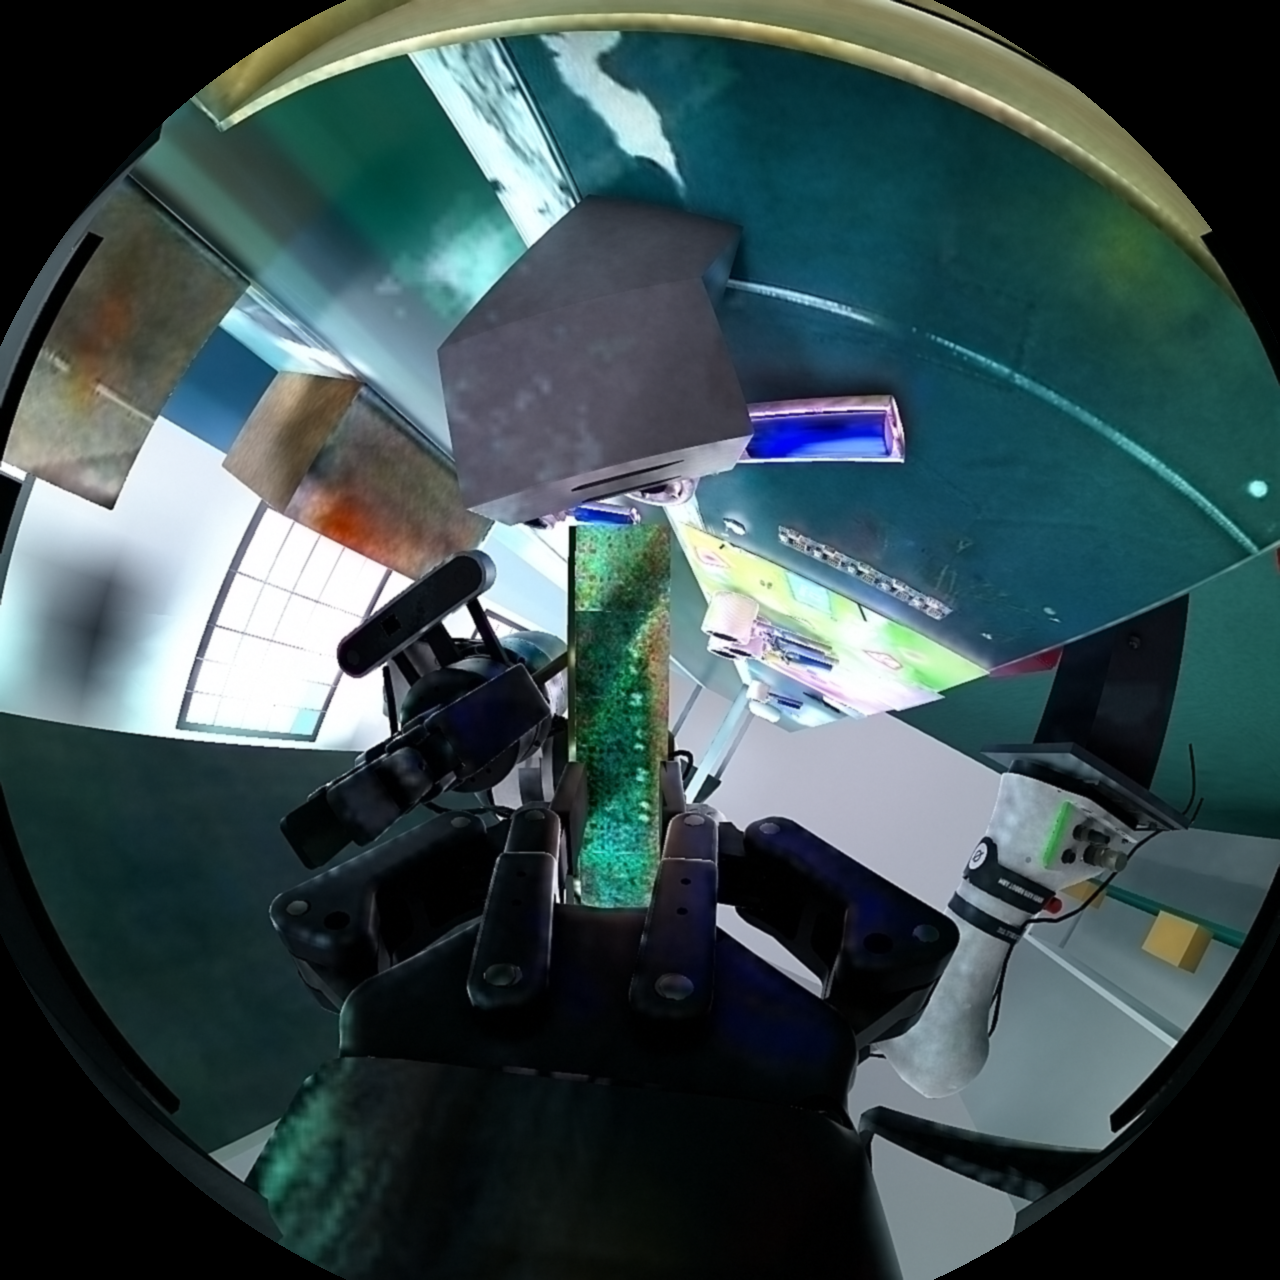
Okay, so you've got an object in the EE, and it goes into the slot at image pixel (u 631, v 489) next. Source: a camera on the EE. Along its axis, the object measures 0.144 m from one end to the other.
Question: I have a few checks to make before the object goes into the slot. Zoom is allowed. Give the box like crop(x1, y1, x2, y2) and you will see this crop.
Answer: crop(460, 370, 940, 850)
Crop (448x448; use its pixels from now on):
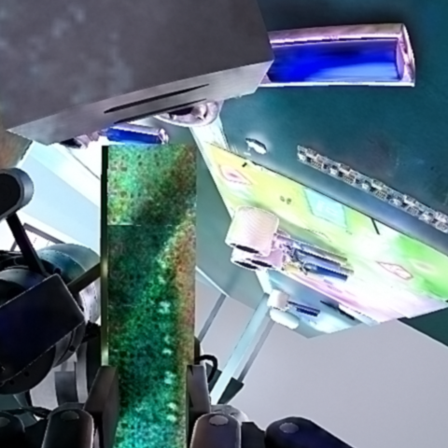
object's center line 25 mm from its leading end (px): [147, 215]
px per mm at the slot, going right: 2.8

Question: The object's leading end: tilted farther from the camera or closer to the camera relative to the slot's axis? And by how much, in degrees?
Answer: 3° farther

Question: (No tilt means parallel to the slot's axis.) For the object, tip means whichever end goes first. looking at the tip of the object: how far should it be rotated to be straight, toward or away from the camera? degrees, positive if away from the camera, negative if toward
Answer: -3°
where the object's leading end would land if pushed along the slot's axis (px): [141, 114]
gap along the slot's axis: 11.4 mm
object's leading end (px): [148, 144]
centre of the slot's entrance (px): [159, 111]

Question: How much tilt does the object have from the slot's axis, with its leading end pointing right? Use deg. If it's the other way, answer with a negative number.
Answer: 14

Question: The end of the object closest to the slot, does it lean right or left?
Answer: It leans right.
